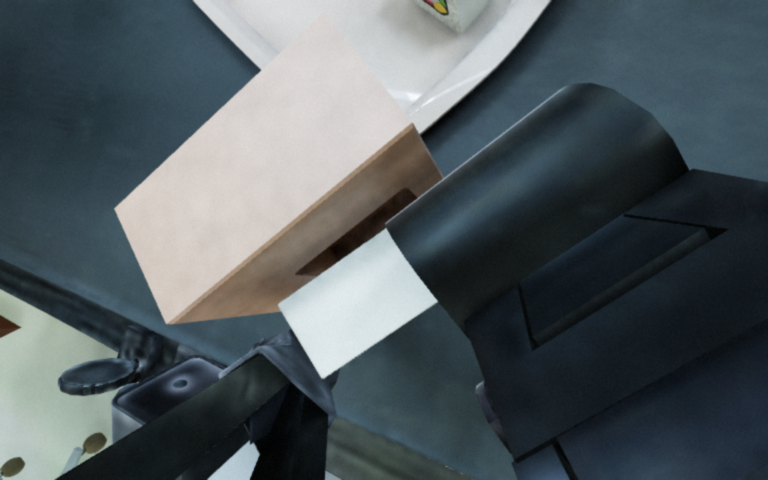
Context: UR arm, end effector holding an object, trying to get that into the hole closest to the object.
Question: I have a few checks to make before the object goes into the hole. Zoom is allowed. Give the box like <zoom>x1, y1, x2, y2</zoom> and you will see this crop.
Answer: <zoom>140, 70, 550, 480</zoom>
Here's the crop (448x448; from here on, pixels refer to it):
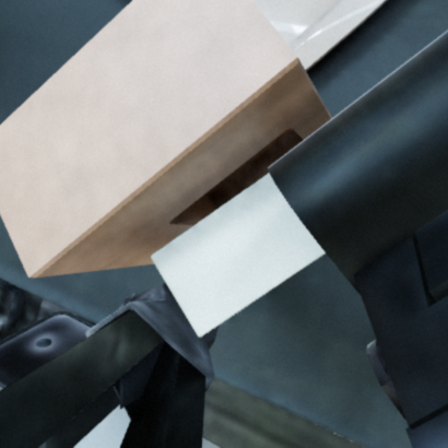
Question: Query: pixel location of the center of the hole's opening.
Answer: [253, 186]
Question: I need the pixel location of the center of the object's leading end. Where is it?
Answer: [233, 211]
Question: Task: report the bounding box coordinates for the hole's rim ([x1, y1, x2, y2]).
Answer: [166, 126, 321, 226]
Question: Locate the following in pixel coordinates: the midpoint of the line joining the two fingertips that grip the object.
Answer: [256, 234]
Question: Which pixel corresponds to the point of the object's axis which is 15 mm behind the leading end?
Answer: [264, 258]
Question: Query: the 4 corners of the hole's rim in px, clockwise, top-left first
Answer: [166, 224], [290, 126], [321, 157], [228, 226]
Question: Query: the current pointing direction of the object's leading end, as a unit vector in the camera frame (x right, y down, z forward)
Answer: [-0.55, -0.82, 0.16]
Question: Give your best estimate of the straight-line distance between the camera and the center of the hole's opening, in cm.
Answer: 11.5 cm
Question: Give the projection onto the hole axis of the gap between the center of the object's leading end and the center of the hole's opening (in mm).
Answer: 4.1
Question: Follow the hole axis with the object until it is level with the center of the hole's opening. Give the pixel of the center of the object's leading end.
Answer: [225, 198]
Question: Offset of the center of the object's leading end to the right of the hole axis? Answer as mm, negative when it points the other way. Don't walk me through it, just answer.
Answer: -8.4
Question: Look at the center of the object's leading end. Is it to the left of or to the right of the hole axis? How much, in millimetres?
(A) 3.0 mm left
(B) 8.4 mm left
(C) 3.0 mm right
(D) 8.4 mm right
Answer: B
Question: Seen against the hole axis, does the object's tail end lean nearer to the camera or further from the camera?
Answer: further
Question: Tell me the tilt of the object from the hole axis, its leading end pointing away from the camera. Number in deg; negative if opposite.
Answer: -7
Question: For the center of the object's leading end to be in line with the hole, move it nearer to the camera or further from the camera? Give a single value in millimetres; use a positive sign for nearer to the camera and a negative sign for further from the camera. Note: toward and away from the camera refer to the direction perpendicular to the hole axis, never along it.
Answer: -4.7
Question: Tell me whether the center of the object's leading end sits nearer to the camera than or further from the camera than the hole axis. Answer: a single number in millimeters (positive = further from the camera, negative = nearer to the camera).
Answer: -4.7
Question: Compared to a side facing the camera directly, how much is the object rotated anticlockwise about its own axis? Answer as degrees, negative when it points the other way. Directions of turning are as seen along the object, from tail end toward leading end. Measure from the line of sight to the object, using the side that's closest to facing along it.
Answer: 11
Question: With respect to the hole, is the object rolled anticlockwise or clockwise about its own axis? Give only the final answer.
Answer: clockwise
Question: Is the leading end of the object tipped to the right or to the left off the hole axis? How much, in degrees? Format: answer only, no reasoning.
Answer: 0 deg
